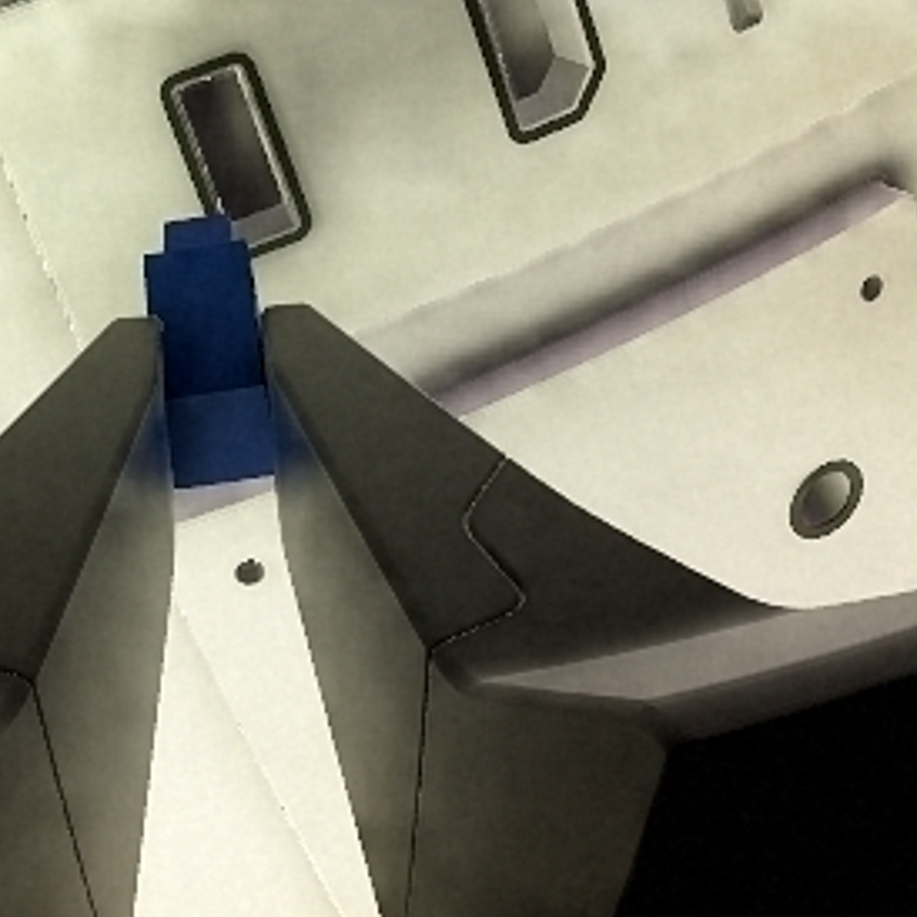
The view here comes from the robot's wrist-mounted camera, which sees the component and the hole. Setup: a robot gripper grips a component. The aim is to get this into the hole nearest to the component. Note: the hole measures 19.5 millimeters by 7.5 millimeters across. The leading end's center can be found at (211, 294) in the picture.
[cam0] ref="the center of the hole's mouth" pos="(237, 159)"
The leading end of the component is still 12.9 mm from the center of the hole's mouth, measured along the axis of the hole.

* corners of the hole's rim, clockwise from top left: (174, 90), (238, 66), (298, 225), (235, 249)
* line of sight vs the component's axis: 28°
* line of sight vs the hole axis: 13°
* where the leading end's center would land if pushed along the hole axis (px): (203, 258)
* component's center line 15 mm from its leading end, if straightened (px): (223, 346)
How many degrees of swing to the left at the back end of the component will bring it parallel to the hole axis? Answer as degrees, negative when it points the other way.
-5
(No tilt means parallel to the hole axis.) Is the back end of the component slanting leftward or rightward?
It slants leftward.
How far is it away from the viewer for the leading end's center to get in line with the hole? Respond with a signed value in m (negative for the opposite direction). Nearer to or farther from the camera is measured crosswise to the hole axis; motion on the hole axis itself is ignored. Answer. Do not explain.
-0.010
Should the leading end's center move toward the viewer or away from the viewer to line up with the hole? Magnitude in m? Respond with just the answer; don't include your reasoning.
0.010 m toward
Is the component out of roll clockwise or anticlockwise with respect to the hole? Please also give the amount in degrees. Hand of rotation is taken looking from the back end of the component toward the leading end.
10° clockwise
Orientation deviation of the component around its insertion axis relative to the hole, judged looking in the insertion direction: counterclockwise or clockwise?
clockwise
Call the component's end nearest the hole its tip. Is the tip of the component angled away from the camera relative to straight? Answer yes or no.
no
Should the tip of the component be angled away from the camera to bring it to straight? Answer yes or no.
yes
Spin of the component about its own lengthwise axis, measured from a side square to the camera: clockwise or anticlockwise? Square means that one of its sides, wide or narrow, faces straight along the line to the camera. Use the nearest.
anticlockwise
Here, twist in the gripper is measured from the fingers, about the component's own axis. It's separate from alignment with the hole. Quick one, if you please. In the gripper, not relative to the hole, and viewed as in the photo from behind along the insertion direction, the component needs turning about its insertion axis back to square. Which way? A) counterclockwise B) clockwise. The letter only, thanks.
B
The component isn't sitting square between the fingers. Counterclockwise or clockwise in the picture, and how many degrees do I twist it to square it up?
Clockwise, 6°
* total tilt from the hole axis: 10°
